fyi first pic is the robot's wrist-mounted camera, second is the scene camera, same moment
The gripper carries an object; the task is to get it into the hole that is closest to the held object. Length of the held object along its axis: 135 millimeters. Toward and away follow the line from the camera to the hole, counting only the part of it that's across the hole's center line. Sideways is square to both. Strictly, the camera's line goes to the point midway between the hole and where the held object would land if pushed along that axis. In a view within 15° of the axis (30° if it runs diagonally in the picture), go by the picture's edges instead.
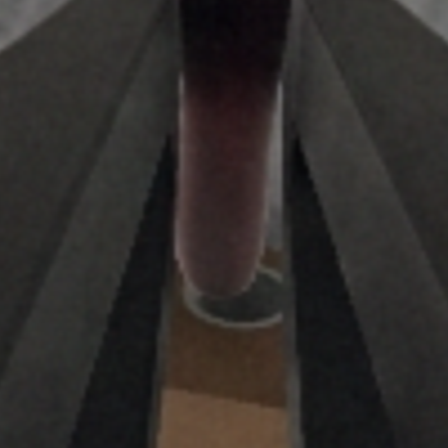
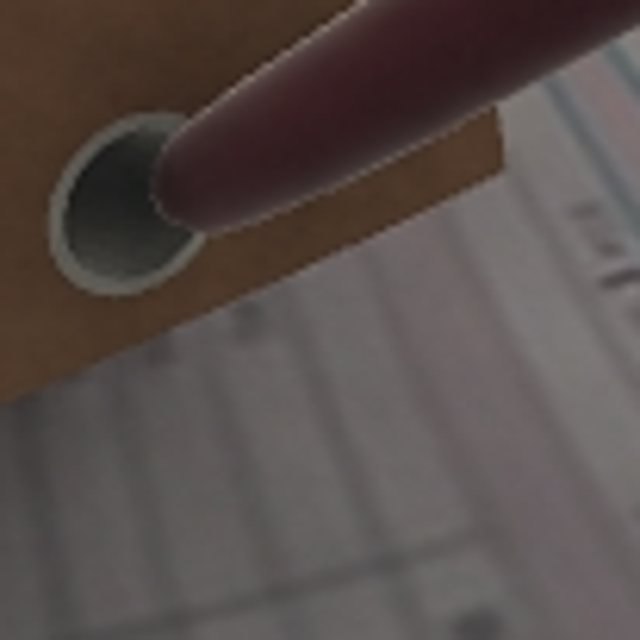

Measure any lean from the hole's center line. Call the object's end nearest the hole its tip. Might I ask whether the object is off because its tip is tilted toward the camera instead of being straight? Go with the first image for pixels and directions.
No
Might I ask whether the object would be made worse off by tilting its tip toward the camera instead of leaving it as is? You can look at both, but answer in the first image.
No
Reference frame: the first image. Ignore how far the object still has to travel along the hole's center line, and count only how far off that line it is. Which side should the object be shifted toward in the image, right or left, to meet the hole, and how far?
Right, 2.6 mm
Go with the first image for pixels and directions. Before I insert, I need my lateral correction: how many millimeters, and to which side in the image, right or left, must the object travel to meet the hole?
2.6 mm, right
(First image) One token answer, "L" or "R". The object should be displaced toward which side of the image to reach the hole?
R
